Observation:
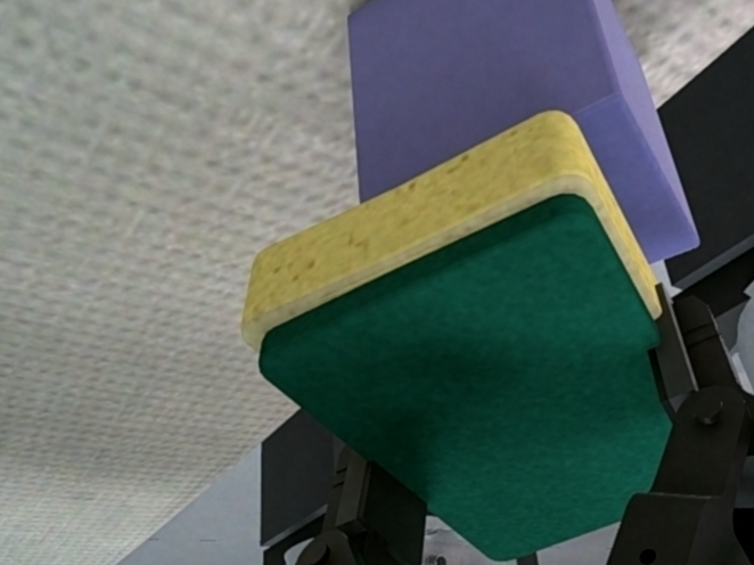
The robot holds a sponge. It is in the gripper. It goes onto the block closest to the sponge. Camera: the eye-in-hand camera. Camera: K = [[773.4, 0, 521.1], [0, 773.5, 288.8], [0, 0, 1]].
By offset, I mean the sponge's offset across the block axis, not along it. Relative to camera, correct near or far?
Far
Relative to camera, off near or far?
Near
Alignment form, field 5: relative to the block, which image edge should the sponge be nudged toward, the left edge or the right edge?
Right edge
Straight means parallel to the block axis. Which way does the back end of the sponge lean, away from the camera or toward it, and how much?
Toward the camera, 15 degrees.
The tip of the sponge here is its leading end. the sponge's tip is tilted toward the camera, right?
no
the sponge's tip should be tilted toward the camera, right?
yes
